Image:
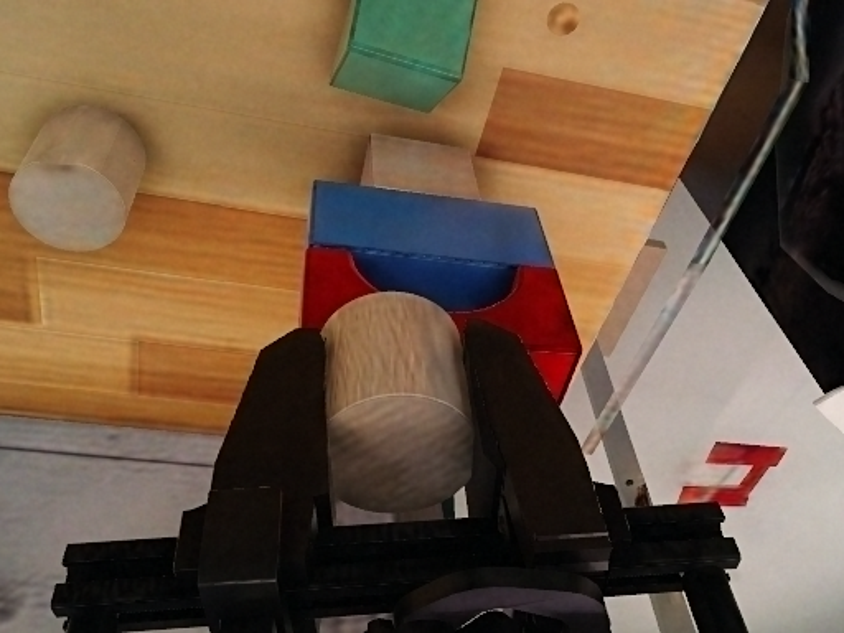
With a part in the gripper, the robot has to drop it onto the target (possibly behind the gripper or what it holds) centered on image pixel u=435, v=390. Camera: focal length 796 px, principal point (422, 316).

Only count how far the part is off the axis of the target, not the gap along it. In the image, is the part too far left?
Yes
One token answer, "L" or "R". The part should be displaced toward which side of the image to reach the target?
R
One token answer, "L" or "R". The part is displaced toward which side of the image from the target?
L
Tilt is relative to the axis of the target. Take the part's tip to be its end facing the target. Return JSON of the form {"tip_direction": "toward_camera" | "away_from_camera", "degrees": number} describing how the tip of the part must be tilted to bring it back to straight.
{"tip_direction": "toward_camera", "degrees": 5}
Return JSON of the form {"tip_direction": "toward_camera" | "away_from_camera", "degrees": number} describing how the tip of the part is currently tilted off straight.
{"tip_direction": "away_from_camera", "degrees": 5}
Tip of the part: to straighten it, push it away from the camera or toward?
Toward
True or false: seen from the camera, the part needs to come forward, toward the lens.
False
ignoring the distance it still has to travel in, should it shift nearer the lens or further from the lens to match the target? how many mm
further from the lens, 20.1 mm
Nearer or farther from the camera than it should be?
nearer
